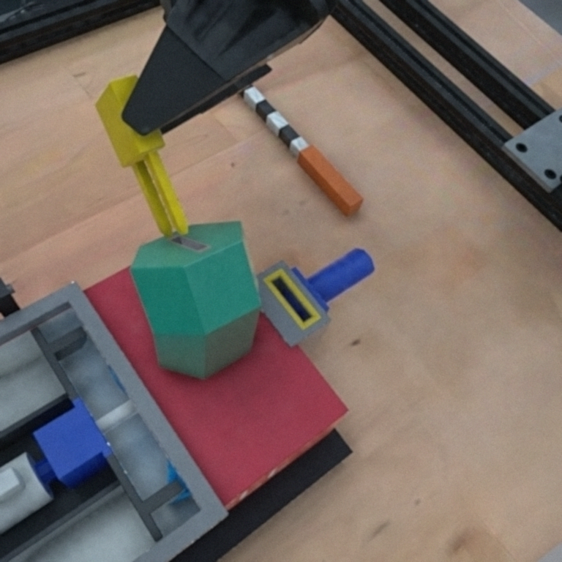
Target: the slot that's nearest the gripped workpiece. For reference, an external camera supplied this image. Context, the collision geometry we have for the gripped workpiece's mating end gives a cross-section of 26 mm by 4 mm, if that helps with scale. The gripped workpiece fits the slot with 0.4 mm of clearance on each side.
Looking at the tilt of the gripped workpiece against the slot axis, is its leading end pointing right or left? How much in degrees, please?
5 degrees right
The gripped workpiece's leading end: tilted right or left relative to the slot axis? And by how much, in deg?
5 degrees right
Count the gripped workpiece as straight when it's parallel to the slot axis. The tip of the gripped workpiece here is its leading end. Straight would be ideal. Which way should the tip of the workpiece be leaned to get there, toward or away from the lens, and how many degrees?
Away from the lens, 13°
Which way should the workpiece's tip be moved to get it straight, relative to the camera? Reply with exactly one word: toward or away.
away
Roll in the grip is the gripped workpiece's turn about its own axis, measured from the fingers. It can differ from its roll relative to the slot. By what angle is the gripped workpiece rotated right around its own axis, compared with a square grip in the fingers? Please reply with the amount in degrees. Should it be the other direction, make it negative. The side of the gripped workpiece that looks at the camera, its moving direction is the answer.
10
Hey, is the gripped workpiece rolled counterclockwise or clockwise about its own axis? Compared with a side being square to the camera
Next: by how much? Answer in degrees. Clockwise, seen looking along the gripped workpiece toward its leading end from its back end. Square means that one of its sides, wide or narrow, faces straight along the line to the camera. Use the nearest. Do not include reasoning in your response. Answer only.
18 degrees counterclockwise
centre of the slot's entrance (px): [187, 243]
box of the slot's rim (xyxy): [169, 236, 207, 250]
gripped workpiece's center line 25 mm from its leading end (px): [151, 177]
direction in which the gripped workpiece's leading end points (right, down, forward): [0.36, 0.91, 0.19]
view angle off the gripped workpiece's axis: 87 degrees
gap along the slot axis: 4.3 mm
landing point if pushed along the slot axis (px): [179, 245]
